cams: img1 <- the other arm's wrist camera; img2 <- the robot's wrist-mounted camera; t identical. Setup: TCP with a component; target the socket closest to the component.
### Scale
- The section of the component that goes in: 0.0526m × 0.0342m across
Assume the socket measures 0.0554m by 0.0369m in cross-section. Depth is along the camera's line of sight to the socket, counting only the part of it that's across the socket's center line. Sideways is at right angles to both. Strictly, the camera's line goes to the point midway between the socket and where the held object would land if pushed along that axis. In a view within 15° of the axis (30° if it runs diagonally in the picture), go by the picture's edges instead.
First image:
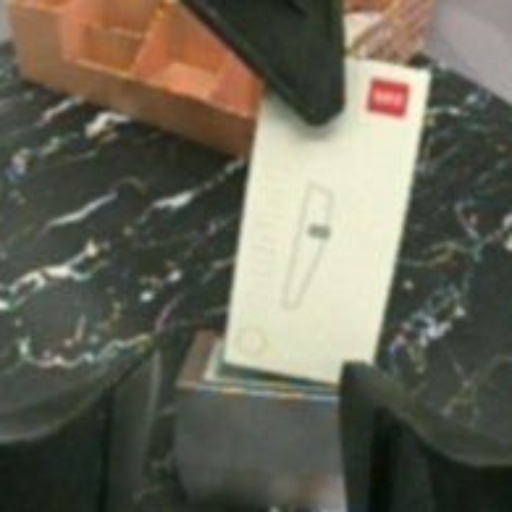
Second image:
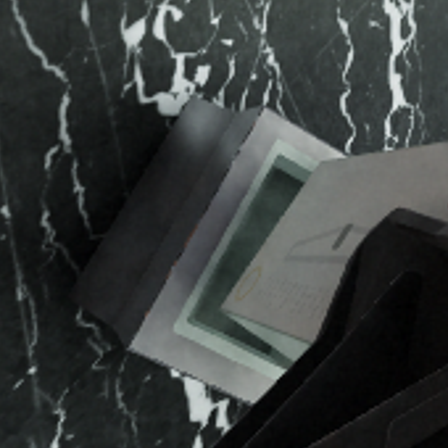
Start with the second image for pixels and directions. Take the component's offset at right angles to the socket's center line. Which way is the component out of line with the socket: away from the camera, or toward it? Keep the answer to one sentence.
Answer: It is out of line away from the camera.
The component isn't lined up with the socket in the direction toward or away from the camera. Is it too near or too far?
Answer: Too far
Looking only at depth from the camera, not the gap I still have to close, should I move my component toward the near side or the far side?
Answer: Toward the near side.
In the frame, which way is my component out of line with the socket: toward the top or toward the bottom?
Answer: top
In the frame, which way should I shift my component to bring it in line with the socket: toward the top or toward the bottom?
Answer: bottom
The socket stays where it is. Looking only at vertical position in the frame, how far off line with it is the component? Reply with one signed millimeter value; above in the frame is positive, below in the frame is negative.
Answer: +2 mm
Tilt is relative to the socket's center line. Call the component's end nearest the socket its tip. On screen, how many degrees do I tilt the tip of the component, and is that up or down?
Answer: 3°, up
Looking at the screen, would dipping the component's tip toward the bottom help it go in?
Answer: No
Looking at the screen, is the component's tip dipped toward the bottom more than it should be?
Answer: Yes
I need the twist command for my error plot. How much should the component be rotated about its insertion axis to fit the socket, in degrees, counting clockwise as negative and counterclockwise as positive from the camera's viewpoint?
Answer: 8°
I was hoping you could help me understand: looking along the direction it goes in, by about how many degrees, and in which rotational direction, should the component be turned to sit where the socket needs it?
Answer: 8° counterclockwise
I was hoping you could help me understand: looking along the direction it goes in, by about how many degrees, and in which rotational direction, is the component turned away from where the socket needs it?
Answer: 8° clockwise
